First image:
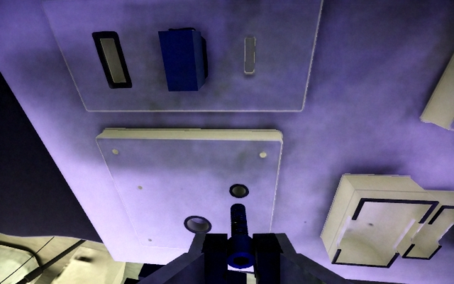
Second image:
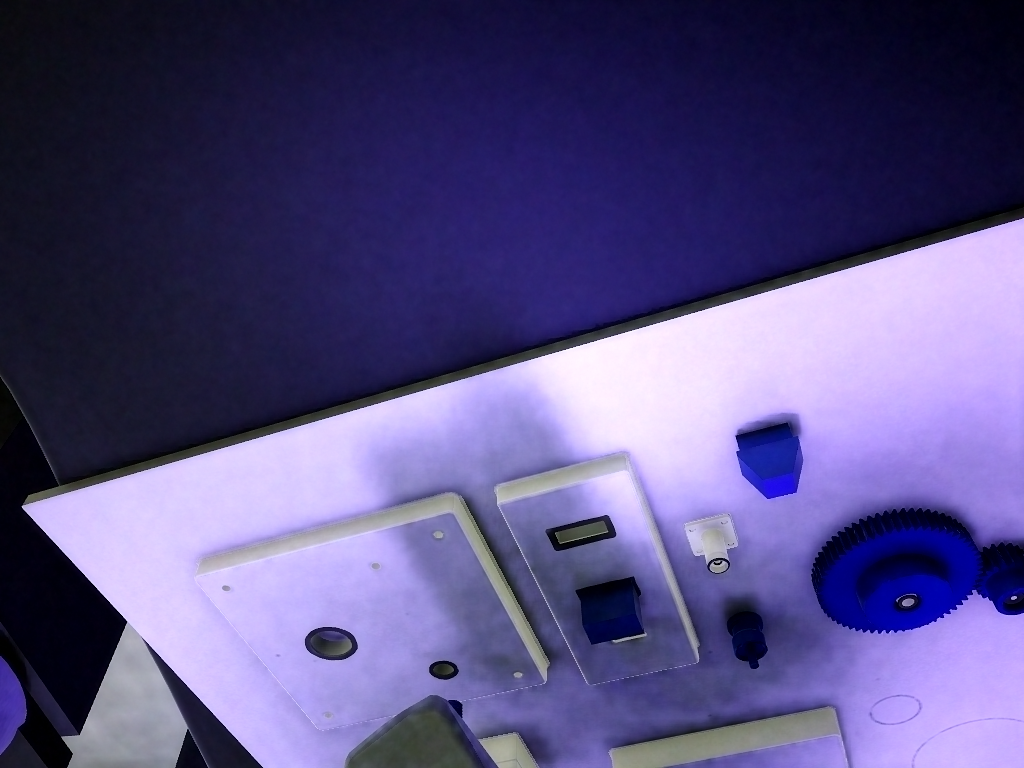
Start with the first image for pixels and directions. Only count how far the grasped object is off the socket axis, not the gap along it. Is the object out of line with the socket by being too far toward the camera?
Yes
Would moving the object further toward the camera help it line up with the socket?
No
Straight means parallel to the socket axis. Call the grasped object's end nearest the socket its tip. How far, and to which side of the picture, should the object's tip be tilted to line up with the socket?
5° to the right
